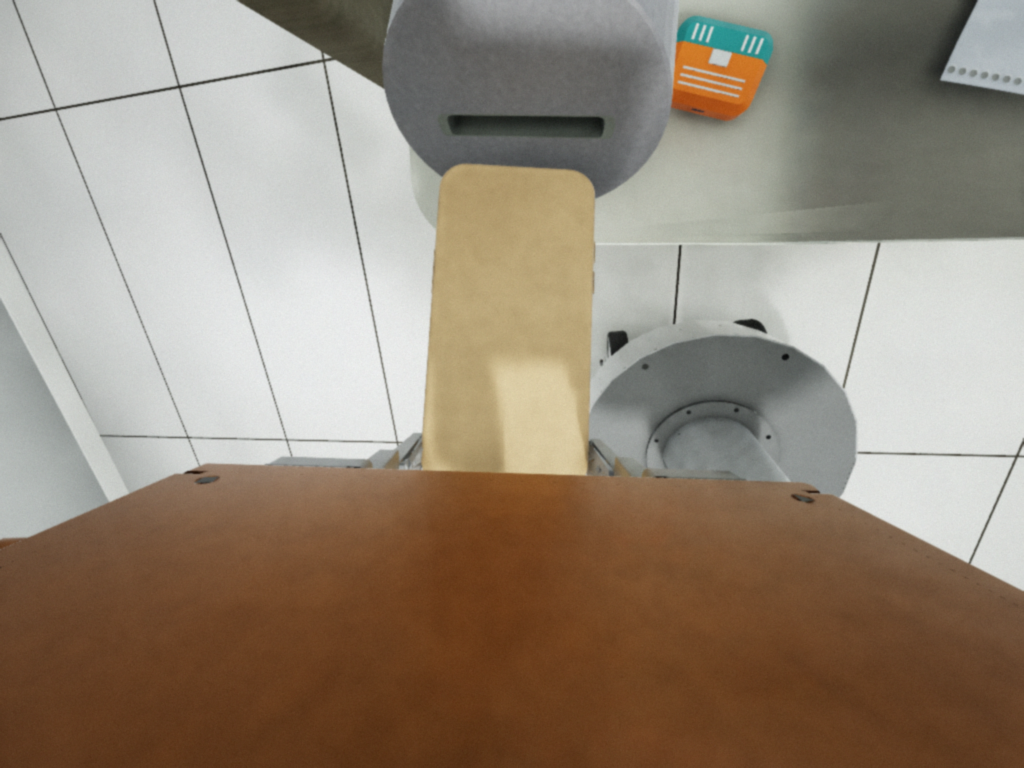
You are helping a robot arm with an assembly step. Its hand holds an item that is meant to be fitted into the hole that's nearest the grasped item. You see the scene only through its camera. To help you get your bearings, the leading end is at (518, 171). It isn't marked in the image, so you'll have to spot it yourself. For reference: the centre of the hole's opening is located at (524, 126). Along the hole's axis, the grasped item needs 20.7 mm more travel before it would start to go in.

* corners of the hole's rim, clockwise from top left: (445, 115), (605, 117), (602, 137), (452, 134)
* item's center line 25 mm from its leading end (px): (516, 219)
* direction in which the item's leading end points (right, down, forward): [0.05, -0.99, 0.10]
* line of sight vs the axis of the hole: 47°
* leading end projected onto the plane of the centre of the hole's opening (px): (523, 133)

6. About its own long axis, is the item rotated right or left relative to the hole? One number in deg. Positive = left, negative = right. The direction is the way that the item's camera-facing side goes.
-8

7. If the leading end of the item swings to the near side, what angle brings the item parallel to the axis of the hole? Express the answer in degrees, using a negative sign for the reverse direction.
-2

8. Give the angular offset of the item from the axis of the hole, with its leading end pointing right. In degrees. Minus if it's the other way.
-5

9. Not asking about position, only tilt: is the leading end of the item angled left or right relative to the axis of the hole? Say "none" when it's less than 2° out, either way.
left

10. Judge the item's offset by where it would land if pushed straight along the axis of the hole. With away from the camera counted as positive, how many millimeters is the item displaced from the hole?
4 mm
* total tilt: 5°
